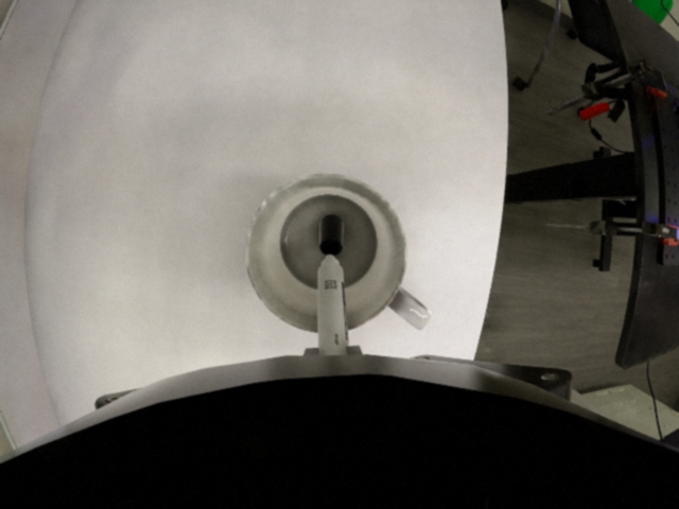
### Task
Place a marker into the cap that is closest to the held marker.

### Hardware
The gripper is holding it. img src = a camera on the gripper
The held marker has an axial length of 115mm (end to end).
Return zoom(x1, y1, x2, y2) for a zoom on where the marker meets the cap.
zoom(280, 210, 390, 320)
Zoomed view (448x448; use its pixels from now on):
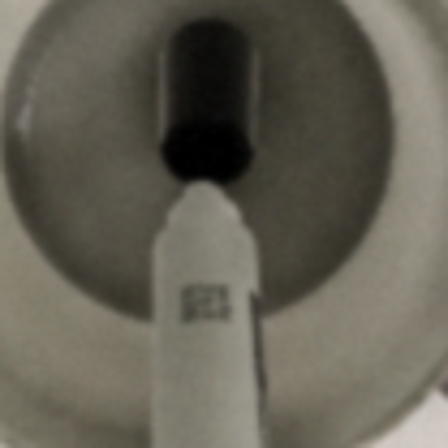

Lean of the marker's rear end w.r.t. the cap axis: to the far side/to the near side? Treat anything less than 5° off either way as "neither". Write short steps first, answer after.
Leading end at (205, 174)
50 mm back along its center line: (213, 391)
If it were straight, that would be at (194, 386)
The difference has a component of 5.0 px to the far side
At about 4.57 px/mm, that's 5.0 / 4.57 = 1.1 mm
Its rear end leans asin(1.1 / 50) = 1° that way, so its leading end points to the near side
=> neither

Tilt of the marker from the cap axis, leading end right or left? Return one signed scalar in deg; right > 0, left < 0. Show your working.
Leading end at (205, 174)
50 mm back along its center line: (213, 391)
If it were straight, that would be at (194, 386)
The difference has a component of 19.2 px right
At about 6.86 px/mm, that's 19.2 / 6.86 = 2.8 mm
Its rear end leans asin(2.8 / 50) = 3° that way, so its leading end points left
=> -3
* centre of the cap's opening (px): (206, 153)
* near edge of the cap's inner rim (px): (208, 123)
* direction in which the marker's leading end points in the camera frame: [-0.05, -0.64, 0.77]
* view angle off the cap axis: 37°
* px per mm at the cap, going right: 5.6
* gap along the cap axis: 6.4 mm
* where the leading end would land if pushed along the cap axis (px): (206, 152)
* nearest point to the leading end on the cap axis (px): (205, 175)
